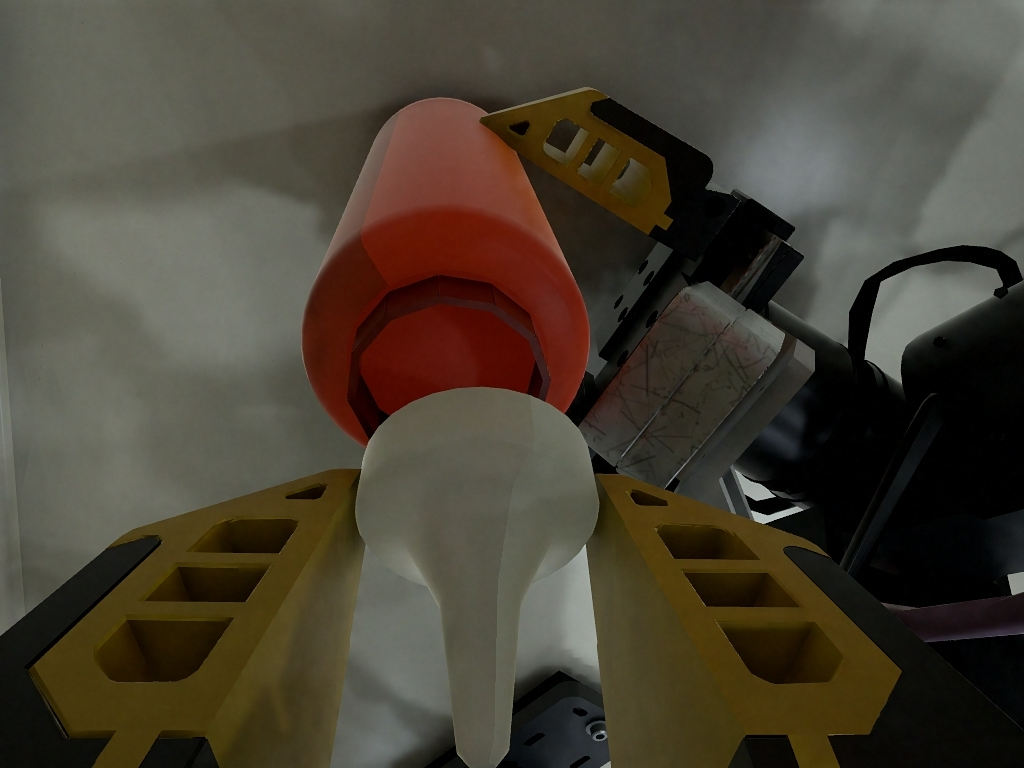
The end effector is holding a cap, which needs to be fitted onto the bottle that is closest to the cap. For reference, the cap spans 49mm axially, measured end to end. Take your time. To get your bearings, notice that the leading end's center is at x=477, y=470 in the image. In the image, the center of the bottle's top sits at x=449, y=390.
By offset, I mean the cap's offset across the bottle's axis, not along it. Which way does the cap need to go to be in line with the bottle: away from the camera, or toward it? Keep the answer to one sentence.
It needs to go toward the camera.

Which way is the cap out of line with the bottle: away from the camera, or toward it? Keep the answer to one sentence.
It is out of line away from the camera.

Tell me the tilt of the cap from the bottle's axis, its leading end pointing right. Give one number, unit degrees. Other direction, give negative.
2

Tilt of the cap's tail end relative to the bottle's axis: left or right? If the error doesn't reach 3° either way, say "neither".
neither

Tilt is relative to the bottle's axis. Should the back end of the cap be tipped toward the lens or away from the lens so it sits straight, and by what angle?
Toward the lens, 9°

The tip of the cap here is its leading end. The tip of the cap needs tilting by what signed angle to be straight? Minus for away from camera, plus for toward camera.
-9°
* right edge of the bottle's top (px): x=550, y=385
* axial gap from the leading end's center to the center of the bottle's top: 2.8 mm
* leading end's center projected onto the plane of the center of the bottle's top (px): x=477, y=460
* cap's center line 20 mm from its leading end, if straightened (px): x=483, y=550
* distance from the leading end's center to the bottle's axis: 15.8 mm
